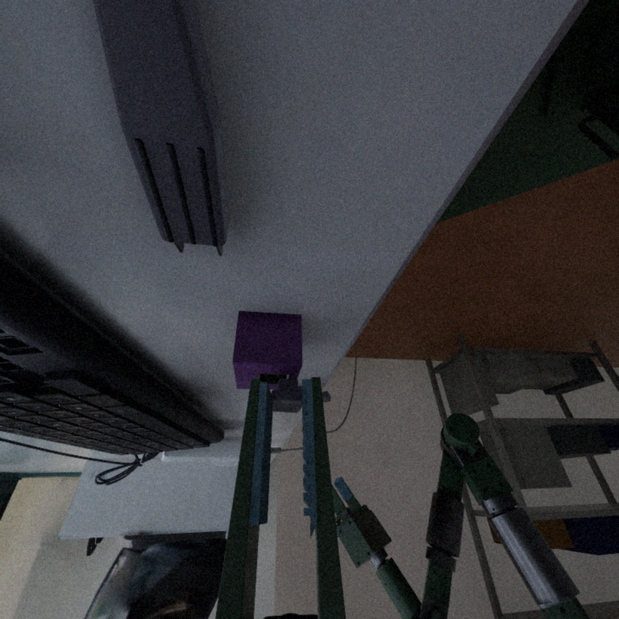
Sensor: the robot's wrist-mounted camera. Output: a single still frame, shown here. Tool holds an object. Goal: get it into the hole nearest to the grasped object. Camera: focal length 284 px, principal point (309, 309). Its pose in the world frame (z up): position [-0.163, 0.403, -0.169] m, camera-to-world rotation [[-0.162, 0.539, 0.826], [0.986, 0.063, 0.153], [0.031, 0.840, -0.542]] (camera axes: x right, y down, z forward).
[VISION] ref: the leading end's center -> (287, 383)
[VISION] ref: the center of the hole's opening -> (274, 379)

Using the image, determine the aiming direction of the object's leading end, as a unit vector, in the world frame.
[0.11, 0.02, -0.99]
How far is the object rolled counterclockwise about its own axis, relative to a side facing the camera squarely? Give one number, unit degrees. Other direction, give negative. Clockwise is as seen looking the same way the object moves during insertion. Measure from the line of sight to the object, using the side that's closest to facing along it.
-11
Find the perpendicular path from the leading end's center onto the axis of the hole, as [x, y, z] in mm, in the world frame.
[0.5, -6.3, 0.0]
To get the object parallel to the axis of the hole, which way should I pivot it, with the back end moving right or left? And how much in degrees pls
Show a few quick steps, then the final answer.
Leading end at (287, 383)
10 mm back along its center line: (286, 403)
If it were straight, that would be at (286, 404)
The difference has a component of 0.3 px left
At about 2.18 px/mm, that's 0.3 / 2.18 = 0.1 mm
Its back end leans asin(0.1 / 10) = 1° that way, so its leading end points right
Answer: right, 1 deg
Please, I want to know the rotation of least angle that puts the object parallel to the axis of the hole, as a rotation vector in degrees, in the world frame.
[-1, 6, 0]
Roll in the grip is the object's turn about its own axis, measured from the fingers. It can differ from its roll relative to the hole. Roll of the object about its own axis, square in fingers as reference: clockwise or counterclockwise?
clockwise
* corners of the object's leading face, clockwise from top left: (279, 378), (298, 379), (293, 387), (276, 386)
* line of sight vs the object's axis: 65 deg
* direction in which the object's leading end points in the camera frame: [-0.03, -0.78, 0.63]
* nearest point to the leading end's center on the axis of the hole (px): (273, 383)
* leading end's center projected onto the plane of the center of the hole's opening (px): (287, 379)
